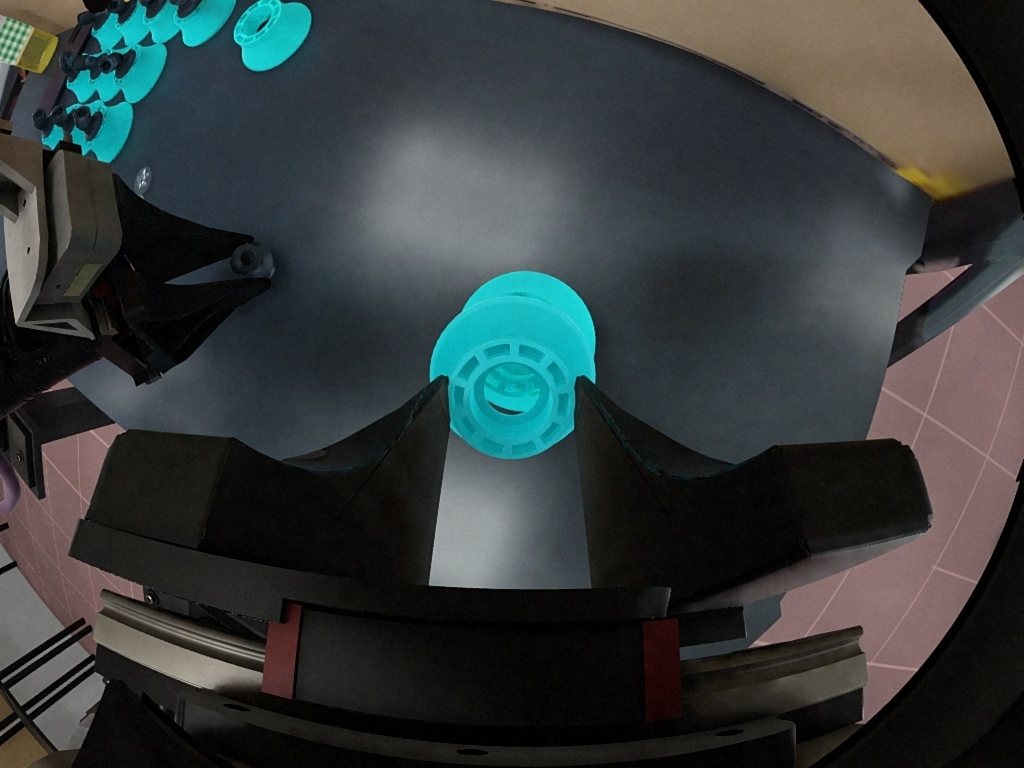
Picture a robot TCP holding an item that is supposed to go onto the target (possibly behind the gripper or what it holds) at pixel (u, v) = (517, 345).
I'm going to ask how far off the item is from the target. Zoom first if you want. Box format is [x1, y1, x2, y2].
[400, 240, 680, 520]
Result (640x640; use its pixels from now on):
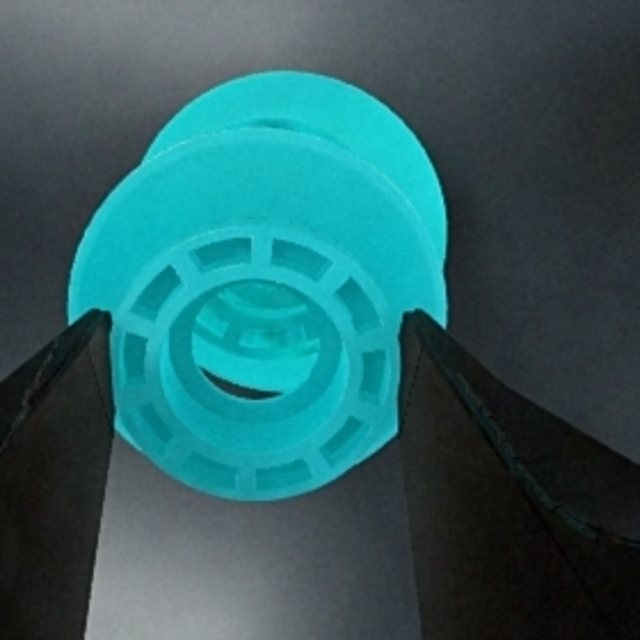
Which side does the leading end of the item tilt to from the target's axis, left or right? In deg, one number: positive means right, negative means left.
-6
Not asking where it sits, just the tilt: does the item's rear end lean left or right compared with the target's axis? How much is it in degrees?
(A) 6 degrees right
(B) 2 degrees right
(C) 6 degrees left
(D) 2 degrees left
A
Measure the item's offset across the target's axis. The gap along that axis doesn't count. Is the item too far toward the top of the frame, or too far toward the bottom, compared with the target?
Too far toward the bottom
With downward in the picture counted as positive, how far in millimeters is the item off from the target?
+12.2 mm
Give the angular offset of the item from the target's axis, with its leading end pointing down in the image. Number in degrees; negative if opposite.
-10
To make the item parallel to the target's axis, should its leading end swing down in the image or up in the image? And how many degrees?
Down, 10 degrees
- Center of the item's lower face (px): (256, 316)
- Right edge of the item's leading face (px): (445, 313)
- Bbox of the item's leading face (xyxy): [70, 127, 445, 486]
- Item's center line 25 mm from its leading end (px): (253, 368)
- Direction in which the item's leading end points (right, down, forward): [0.02, -0.31, 0.95]
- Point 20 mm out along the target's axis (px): (253, 248)
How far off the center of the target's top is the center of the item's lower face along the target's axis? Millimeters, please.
Can't tell exactly from nearly end-on: roughly 3 to 21 mm. A side view would settle it.
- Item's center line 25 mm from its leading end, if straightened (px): (233, 339)
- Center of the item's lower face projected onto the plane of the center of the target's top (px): (262, 311)
